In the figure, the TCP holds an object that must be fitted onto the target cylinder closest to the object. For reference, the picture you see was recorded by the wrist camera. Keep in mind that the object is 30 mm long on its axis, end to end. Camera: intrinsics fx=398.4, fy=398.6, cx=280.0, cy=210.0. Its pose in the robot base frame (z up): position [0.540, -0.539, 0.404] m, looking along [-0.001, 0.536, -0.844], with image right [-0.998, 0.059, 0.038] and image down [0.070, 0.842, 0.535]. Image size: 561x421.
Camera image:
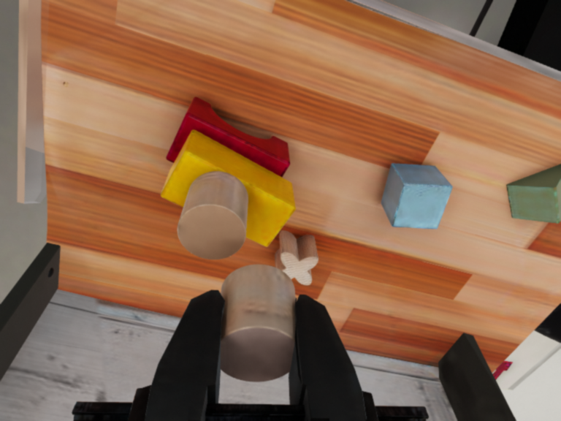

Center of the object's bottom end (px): (258, 291)
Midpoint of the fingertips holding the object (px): (257, 316)
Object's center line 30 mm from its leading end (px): (257, 355)
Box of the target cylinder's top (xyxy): [176, 204, 246, 260]
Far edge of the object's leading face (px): (254, 316)
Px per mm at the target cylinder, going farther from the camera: 1.9
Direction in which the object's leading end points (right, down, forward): [-0.03, -0.55, 0.84]
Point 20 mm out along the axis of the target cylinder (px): (206, 264)
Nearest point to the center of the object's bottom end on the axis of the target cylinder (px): (206, 264)
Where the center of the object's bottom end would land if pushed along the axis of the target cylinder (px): (258, 259)
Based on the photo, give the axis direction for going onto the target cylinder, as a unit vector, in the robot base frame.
[0.00, 0.00, -1.00]
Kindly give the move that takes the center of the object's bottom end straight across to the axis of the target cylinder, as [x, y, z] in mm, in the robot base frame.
[18.3, -15.5, 0.0]
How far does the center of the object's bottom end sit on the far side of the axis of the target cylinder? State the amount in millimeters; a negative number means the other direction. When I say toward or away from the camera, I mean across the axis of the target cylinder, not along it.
11.7
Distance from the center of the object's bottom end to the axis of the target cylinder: 24.0 mm
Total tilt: 1°
